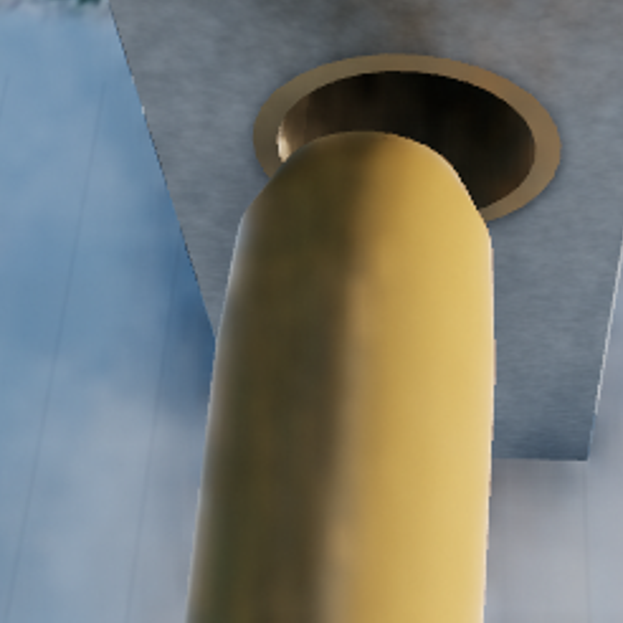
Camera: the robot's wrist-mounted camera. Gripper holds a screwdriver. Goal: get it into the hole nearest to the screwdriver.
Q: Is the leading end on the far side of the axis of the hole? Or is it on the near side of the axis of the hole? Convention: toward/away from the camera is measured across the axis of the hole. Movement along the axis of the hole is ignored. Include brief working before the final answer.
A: Leading end at (369, 184), hole at (406, 150)
Gap along the axis ≈ 3.1 mm
Pushed straight in, it lands at (373, 141)
Its miss has a component of 7.0 px to the near side
Scale that way ≈ 9.51 px/mm
Offset = 7.0 / 9.51 = 0.7 mm
=> Near side
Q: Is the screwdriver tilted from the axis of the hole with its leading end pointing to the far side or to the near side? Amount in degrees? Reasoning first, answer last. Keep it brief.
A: If it were straight, the screwdriver would be seen about 57° from end-on
It's seen about 48° from end-on
Its tail end leans 57 - 48 = 9° to the near side, so its leading end points to the far side
=> 9 degrees to the far side
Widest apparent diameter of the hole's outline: 258 px
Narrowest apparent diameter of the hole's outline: 148 px
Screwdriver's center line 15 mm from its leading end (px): (352, 400)
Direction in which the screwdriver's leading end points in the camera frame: [0.03, -0.74, 0.68]
